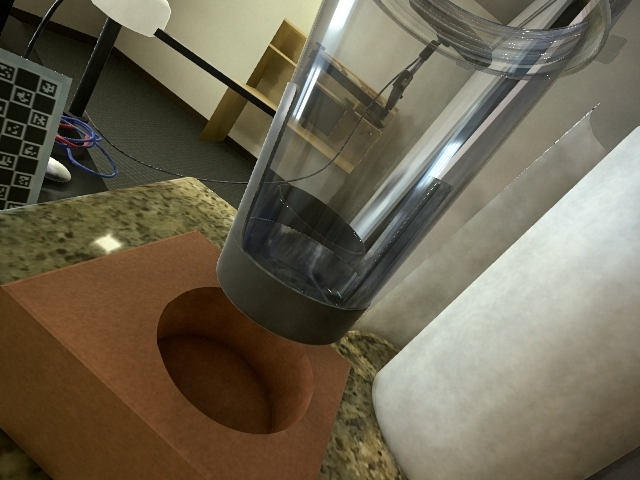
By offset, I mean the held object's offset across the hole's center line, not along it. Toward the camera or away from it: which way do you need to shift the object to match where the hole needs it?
Toward

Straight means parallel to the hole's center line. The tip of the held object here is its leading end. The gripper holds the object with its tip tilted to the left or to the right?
The tip is tilted to the right.

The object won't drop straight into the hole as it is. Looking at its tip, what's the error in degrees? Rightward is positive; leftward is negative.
+8°

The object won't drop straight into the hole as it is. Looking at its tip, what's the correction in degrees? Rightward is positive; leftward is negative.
-8°

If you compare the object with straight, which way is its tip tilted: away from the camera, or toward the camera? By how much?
Toward the camera, 3 degrees
